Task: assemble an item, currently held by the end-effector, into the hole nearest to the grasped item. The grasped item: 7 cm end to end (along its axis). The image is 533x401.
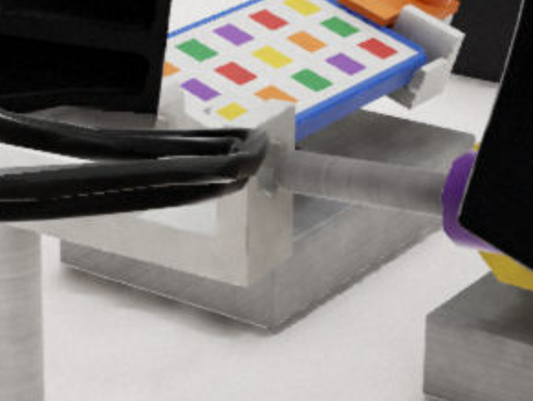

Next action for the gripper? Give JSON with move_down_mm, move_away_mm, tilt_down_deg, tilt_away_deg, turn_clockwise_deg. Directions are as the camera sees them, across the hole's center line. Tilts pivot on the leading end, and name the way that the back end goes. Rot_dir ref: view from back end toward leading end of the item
{"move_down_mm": -0.3, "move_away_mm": 0.1, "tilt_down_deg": 3, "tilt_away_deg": 5, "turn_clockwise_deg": 0}
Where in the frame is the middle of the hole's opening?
[272, 165]
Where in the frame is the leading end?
[280, 169]
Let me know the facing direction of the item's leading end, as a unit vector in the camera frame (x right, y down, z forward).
[-0.78, -0.11, 0.61]
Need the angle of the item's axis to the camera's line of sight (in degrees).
58
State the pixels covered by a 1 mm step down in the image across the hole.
5.3
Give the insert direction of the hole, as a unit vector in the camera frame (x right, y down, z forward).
[-0.82, -0.17, 0.54]
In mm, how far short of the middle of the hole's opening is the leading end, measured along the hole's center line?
1.9 mm
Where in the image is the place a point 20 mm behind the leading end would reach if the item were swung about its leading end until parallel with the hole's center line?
[376, 190]
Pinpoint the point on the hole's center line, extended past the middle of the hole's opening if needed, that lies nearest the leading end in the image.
[280, 167]
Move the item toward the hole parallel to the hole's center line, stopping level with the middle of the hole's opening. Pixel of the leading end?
[271, 167]
